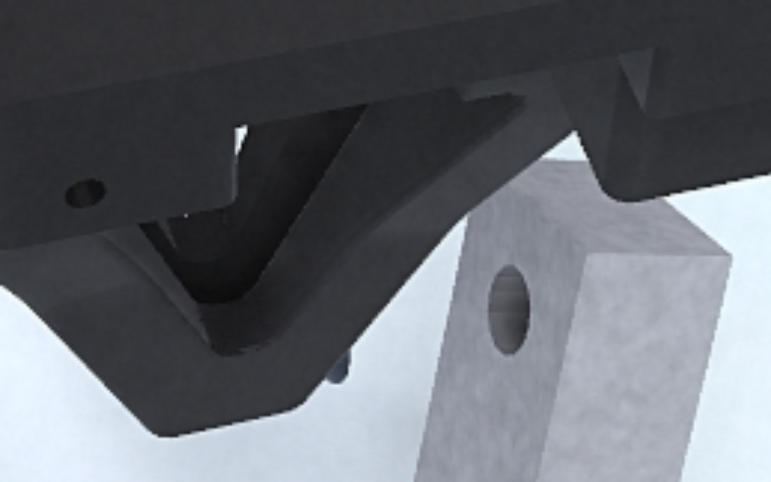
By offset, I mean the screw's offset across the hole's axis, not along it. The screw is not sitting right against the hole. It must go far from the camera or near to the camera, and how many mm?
Near to the camera, by 3 mm.
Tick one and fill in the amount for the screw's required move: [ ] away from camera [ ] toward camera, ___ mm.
Toward camera, 3 mm
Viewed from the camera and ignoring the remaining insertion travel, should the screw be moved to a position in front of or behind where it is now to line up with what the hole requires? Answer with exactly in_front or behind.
in_front
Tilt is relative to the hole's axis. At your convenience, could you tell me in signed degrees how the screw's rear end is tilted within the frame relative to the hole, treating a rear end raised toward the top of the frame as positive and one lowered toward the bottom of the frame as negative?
-5.1°
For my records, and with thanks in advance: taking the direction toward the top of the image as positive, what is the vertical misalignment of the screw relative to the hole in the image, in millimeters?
-3 mm
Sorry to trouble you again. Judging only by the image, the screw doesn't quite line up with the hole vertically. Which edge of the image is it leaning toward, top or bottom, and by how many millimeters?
Bottom, 3 mm
